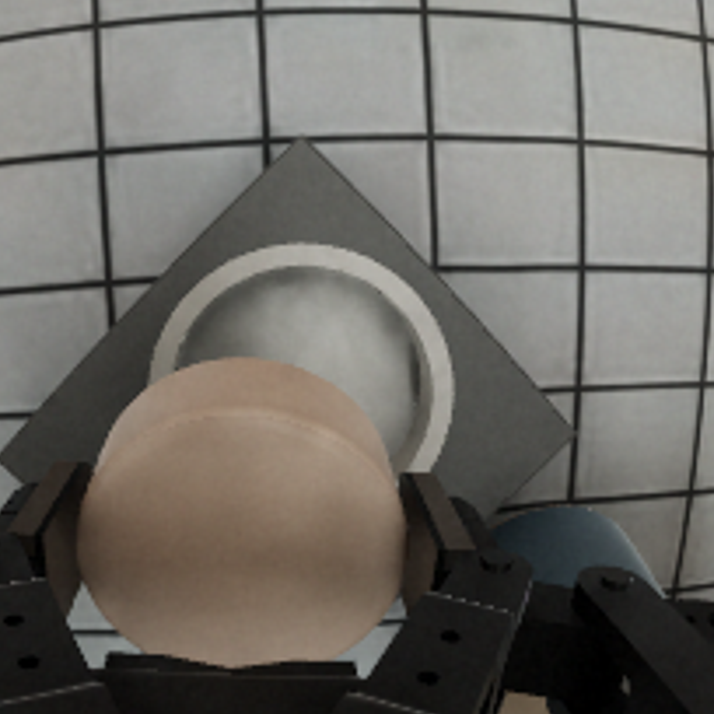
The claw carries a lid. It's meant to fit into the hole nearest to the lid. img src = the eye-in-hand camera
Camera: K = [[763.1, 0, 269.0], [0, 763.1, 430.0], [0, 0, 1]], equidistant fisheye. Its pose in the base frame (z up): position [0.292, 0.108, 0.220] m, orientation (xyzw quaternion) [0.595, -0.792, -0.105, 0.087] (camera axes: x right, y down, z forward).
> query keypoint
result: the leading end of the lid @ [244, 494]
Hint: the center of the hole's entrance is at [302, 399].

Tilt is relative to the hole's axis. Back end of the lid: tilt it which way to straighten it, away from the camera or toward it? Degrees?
Toward the camera, 11°
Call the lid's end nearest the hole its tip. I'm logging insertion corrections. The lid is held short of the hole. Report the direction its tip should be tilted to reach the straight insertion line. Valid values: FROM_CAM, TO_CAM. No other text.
FROM_CAM
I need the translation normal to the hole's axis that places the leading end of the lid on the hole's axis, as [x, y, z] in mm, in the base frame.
[9.4, -17.3, 0.0]
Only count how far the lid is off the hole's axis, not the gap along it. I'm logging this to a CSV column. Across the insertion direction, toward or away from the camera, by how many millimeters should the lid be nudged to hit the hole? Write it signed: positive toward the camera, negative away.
12.8
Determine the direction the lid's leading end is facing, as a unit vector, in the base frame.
[0.18, -0.06, -0.98]
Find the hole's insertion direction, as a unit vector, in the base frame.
[0.00, 0.00, -1.00]
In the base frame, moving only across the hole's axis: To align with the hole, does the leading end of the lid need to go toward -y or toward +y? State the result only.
-y
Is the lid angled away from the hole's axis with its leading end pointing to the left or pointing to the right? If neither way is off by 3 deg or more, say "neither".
neither
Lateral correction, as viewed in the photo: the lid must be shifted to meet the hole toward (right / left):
Right
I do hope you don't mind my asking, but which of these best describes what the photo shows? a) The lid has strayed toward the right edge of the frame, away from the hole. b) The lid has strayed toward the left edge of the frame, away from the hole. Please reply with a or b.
b
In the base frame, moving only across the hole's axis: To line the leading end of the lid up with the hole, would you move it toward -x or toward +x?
+x
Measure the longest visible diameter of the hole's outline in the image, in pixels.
264 px
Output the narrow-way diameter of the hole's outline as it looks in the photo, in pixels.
255 px
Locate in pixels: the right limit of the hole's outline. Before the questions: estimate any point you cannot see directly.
[433, 390]
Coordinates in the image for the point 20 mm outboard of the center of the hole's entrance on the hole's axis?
[307, 419]
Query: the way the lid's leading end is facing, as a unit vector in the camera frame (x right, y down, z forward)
[0.00, -0.45, 0.89]
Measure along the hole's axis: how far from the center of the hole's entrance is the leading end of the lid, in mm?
Can't tell exactly when looking along the axis: roughly 26 to 46 mm. A look from the side would settle it.
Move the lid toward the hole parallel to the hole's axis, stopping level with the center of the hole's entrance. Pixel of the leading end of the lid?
[246, 452]
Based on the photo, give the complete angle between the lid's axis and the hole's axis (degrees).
11 deg
